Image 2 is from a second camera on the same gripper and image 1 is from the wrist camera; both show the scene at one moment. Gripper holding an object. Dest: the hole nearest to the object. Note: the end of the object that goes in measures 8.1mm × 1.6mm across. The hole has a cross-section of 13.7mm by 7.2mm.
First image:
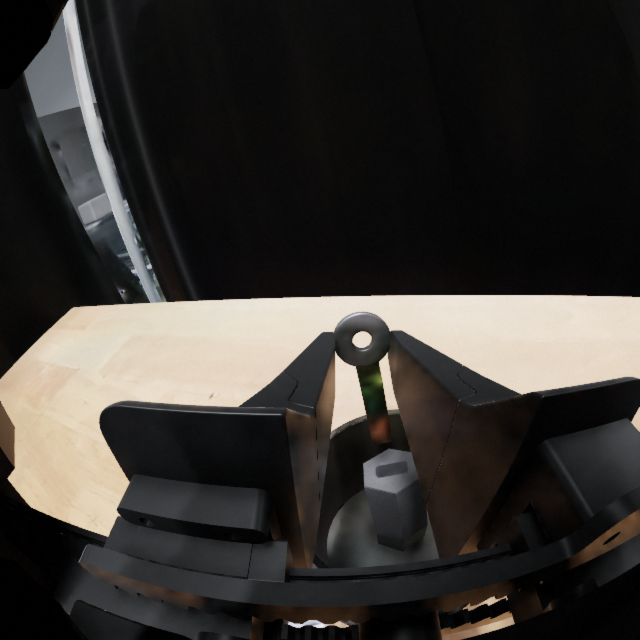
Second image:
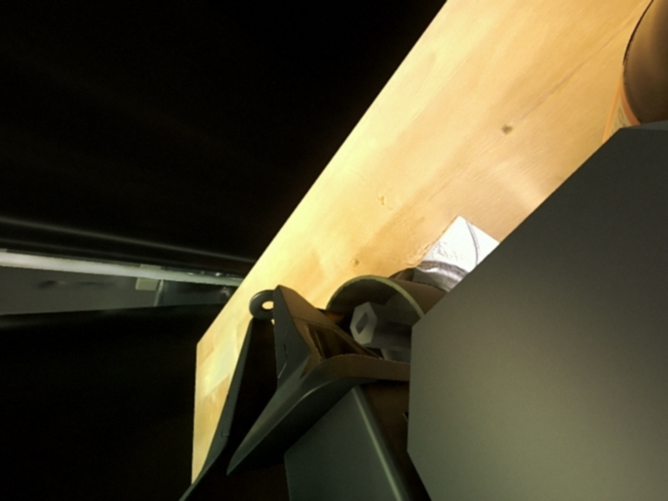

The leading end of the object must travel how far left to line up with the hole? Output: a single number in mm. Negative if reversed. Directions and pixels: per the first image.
-1.7

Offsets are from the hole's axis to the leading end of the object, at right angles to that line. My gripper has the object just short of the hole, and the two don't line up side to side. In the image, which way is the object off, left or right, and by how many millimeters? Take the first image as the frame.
Left, 1.7 mm

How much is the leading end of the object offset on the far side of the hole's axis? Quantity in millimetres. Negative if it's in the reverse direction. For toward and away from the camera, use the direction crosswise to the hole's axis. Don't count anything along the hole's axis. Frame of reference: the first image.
2.6

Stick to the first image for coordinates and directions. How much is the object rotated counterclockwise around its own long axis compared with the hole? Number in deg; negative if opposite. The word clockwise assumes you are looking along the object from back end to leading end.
4

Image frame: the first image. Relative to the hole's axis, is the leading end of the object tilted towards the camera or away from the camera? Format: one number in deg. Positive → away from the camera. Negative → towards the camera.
1
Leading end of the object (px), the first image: (382, 443)
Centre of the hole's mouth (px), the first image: (391, 469)
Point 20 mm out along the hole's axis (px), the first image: (385, 433)
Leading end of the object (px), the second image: (342, 318)
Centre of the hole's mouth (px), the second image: (362, 323)
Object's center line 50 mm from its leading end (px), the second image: (260, 304)
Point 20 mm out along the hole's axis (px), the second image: (335, 318)
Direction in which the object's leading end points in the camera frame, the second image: [0.85, 0.29, 0.43]
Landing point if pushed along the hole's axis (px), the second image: (359, 322)
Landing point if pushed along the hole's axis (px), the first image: (387, 466)

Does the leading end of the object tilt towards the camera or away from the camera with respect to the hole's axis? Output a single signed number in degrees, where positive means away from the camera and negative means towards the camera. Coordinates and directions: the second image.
1

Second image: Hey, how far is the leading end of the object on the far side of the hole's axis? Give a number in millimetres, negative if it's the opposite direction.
3.1

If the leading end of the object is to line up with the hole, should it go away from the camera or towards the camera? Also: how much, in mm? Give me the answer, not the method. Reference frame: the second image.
Towards, 3.1 mm
